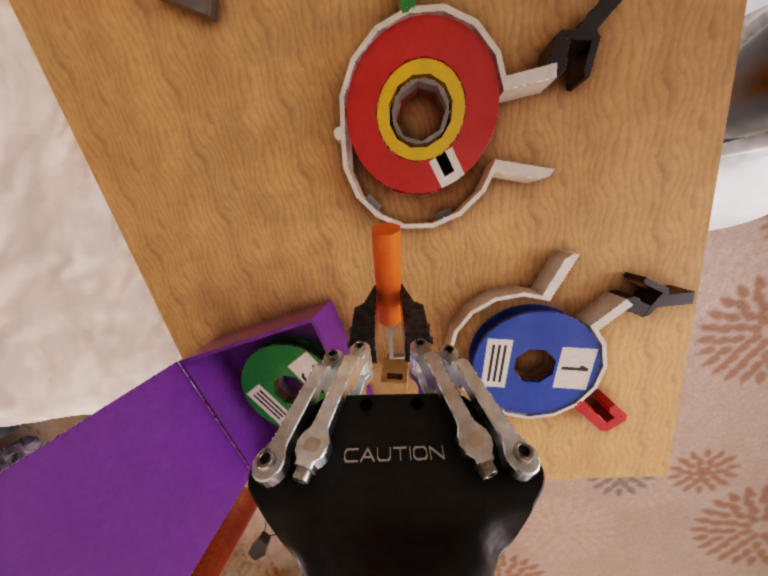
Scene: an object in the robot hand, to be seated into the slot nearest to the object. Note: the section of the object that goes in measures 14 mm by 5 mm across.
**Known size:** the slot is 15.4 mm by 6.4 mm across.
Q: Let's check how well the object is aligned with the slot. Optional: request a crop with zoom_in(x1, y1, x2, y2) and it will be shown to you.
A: zoom_in(360, 300, 460, 400)
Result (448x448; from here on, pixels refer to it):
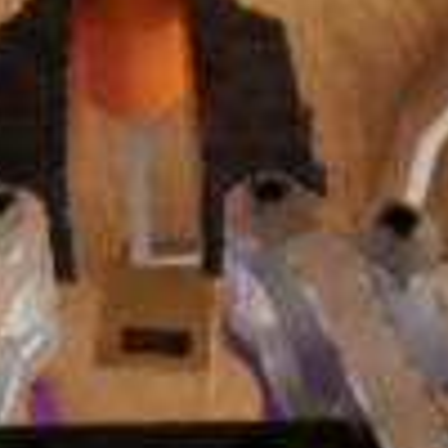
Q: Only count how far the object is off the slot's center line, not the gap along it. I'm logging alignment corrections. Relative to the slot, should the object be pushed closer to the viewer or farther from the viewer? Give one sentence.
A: It should be pushed closer to the viewer.
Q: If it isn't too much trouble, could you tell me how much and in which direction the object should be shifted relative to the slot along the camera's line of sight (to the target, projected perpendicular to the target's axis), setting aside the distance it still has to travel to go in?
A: 2.9 mm toward the camera
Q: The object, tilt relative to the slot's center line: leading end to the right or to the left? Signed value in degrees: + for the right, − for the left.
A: -0.7
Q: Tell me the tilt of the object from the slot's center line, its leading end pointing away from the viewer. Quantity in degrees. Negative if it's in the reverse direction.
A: 2.3
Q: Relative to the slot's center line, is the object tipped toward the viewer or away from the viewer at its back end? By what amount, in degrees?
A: Toward, 2.3°
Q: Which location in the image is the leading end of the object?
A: [164, 254]
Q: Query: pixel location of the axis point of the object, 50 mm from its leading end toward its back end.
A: [161, 81]
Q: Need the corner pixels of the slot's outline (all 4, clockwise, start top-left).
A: [121, 326], [191, 331], [190, 357], [118, 353]
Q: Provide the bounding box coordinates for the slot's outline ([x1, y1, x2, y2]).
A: [118, 326, 191, 357]
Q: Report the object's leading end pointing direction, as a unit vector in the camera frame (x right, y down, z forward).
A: [0.05, 0.79, 0.62]
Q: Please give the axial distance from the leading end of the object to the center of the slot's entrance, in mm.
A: 25.7 mm
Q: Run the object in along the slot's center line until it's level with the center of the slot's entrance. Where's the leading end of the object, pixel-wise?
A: [167, 329]
